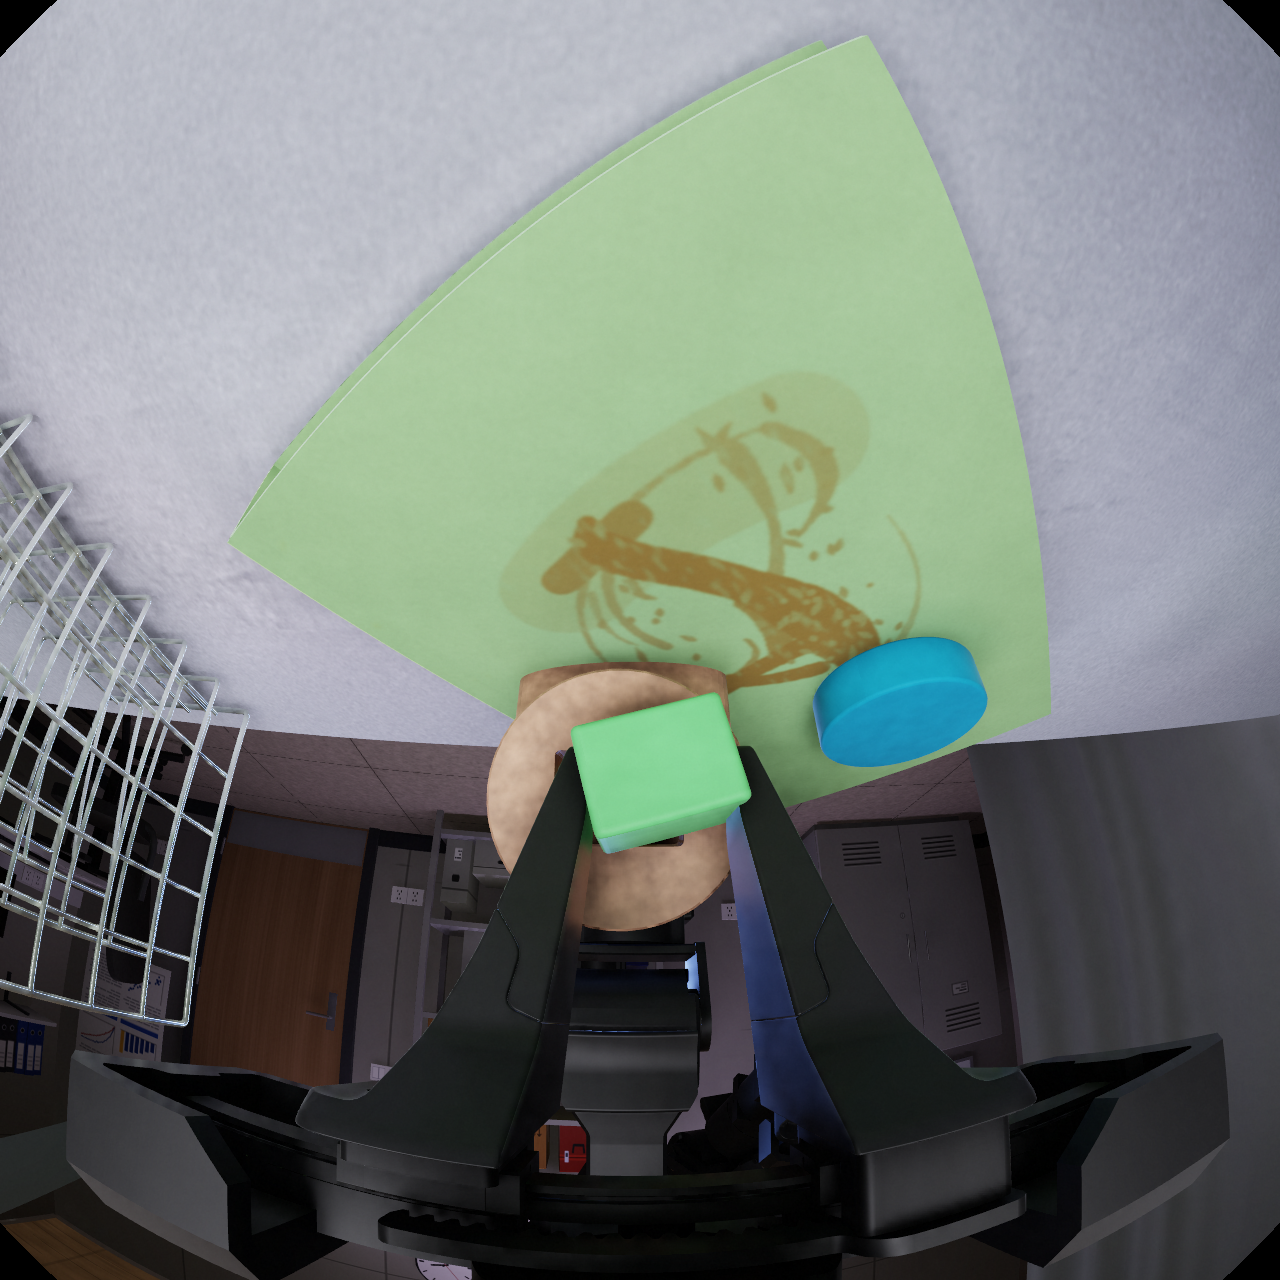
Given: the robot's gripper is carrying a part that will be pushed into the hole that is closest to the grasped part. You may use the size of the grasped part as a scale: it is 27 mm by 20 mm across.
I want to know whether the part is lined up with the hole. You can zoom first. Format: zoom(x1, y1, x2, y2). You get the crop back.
zoom(490, 590, 830, 930)
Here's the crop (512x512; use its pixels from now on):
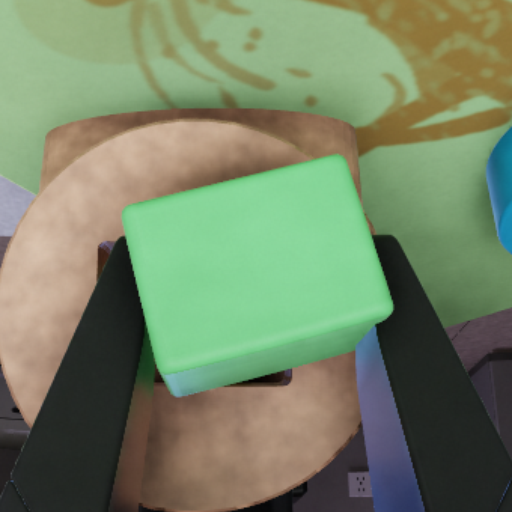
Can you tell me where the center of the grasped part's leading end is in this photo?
(248, 307)
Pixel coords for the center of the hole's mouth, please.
(193, 314)
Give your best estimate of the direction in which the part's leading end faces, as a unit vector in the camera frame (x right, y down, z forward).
[-0.01, 0.44, 0.90]
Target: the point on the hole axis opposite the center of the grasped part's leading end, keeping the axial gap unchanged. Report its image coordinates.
(193, 313)
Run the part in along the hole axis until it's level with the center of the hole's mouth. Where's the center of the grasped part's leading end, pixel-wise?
(248, 308)
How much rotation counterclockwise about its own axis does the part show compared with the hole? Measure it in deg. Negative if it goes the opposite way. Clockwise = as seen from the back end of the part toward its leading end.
15
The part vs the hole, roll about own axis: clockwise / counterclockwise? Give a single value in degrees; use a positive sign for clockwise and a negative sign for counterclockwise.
-15
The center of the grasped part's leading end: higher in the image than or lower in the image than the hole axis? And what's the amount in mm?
Higher, 1 mm
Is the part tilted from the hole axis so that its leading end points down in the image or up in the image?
Down
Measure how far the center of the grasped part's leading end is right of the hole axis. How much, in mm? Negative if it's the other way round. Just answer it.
8
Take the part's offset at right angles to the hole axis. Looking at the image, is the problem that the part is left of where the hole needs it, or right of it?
It's right of it.
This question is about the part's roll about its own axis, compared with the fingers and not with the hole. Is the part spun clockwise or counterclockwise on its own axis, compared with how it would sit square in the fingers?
Counterclockwise
